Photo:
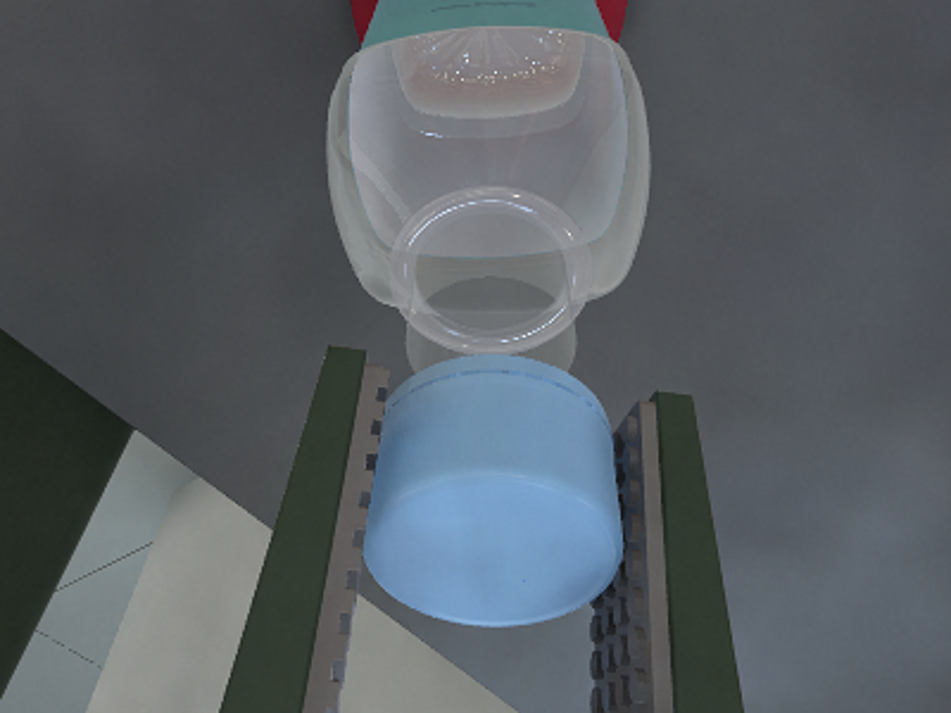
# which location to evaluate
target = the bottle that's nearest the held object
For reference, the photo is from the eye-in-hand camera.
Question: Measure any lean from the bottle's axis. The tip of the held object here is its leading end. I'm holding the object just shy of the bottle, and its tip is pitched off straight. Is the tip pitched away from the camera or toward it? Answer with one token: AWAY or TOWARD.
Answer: TOWARD
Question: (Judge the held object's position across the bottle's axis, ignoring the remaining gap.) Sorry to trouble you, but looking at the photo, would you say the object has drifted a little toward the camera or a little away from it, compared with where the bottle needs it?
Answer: away
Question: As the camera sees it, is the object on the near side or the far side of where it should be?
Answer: the far side
